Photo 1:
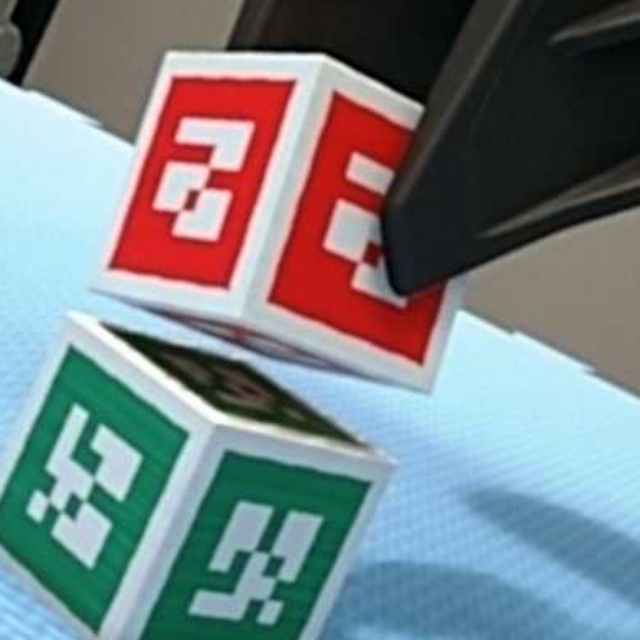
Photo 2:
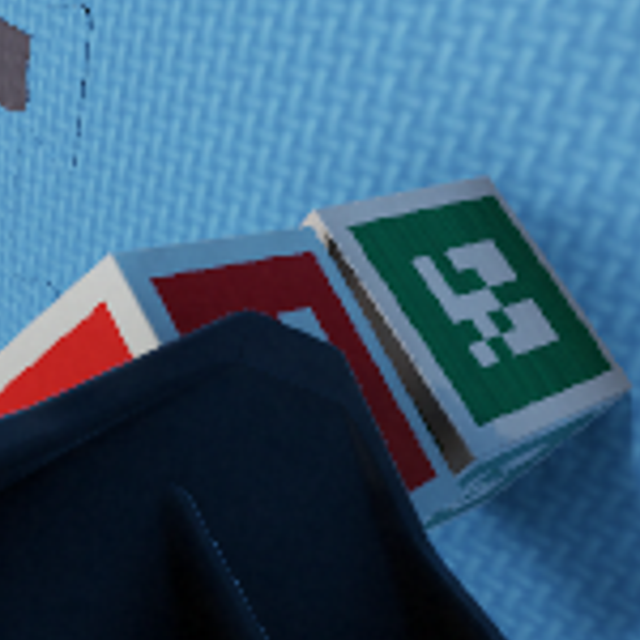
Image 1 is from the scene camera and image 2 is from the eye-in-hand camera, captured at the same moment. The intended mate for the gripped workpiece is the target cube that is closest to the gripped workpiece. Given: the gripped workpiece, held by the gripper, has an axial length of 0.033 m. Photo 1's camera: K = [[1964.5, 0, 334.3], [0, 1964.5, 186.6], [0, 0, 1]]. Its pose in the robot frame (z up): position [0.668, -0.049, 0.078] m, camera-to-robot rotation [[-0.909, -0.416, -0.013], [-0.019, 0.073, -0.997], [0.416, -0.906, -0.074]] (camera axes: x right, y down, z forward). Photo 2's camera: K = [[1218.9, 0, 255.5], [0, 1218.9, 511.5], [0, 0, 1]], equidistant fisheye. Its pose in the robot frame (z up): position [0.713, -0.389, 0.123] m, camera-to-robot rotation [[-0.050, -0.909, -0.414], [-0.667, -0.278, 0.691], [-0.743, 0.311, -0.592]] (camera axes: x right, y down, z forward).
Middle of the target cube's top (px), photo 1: (233, 386)
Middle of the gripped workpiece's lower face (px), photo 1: (257, 343)
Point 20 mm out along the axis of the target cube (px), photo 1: (299, 243)
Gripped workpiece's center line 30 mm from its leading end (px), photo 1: (328, 121)
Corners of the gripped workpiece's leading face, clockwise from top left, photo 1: (85, 290), (236, 320), (432, 397), (274, 362)
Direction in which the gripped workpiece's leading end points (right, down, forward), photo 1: [-0.30, 0.94, -0.17]
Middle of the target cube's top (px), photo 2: (317, 407)
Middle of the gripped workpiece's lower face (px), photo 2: (281, 427)
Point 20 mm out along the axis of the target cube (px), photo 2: (181, 457)
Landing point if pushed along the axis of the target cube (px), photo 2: (320, 412)
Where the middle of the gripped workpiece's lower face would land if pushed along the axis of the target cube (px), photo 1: (237, 387)

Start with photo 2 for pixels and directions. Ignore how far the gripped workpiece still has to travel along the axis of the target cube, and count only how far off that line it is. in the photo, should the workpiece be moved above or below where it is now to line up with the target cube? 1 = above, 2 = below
1

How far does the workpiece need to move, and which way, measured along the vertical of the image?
0.6 mm toward the top

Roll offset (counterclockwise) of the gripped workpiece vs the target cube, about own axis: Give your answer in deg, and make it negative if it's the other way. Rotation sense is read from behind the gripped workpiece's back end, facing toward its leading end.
-7

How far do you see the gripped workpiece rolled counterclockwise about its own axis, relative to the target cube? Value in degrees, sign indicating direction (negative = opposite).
-7

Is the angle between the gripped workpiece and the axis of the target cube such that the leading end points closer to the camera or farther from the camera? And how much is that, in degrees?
Farther, 15 degrees

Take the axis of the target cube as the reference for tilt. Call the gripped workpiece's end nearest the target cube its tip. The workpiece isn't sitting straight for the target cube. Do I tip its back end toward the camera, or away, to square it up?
Away
